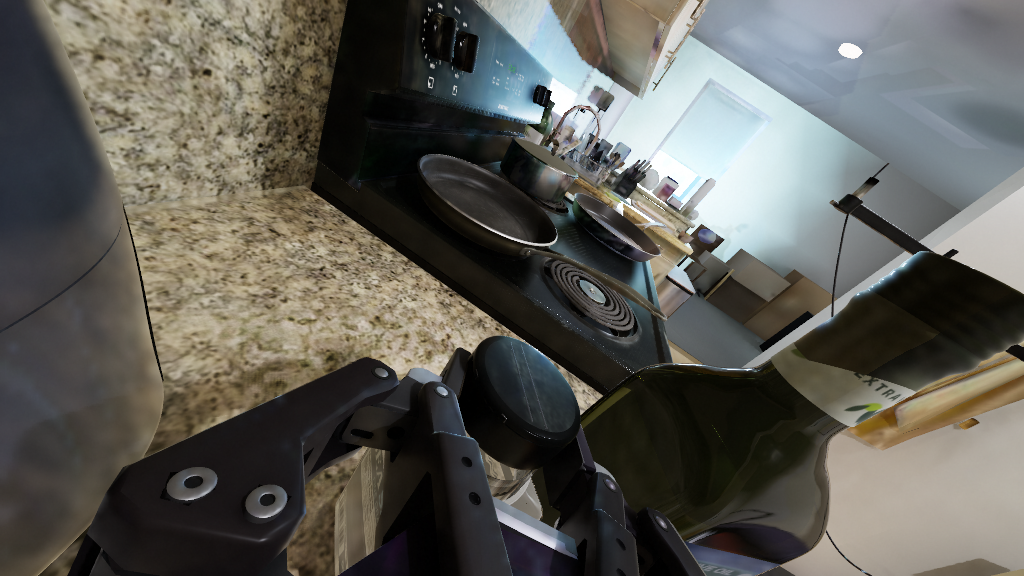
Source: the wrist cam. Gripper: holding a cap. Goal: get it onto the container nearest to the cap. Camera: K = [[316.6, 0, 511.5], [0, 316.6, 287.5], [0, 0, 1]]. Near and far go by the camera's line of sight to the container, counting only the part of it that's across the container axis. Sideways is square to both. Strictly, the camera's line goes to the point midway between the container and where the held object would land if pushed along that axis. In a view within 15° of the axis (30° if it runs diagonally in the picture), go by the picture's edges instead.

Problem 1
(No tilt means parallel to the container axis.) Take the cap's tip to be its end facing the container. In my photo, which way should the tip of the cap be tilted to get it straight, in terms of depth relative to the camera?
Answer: Away from the camera
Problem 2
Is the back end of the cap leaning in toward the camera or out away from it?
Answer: away
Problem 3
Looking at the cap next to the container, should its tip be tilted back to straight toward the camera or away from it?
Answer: Its tip should be tilted back away from the camera.
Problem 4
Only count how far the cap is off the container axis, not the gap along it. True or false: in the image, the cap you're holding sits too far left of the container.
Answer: True
